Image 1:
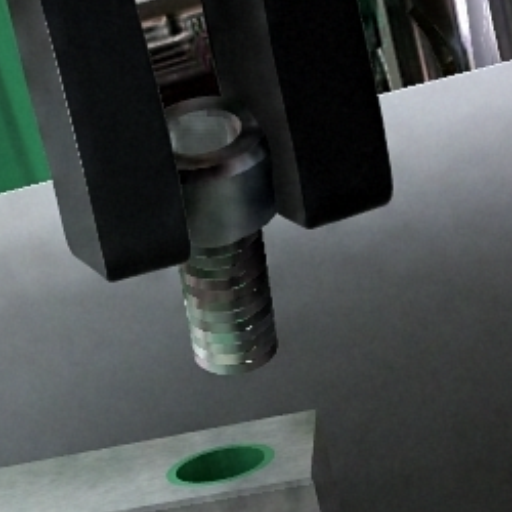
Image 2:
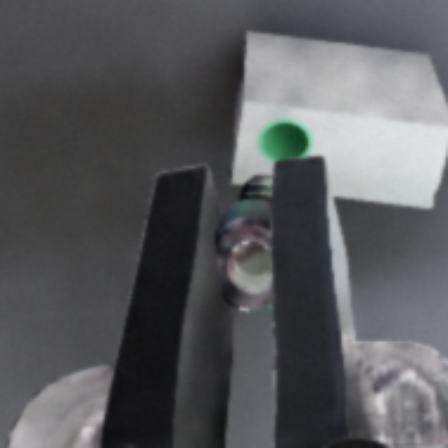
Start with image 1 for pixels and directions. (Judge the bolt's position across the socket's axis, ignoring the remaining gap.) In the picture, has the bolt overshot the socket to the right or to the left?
It has overshot to the right.
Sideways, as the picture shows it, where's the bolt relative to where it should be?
Too far right
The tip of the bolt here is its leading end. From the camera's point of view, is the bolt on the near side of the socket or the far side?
The far side.
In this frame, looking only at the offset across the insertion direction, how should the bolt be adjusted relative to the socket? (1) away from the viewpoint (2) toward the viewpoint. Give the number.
2
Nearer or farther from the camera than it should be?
farther
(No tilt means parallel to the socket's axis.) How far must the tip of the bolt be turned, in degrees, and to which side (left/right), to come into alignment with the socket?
3 degrees, right
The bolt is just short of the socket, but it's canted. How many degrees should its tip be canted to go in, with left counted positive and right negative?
-3°
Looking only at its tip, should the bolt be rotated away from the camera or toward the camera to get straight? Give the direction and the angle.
Toward the camera, 23°
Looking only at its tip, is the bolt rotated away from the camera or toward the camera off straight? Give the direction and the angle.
Away from the camera, 23°
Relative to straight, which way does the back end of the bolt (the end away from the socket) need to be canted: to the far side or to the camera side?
Far side
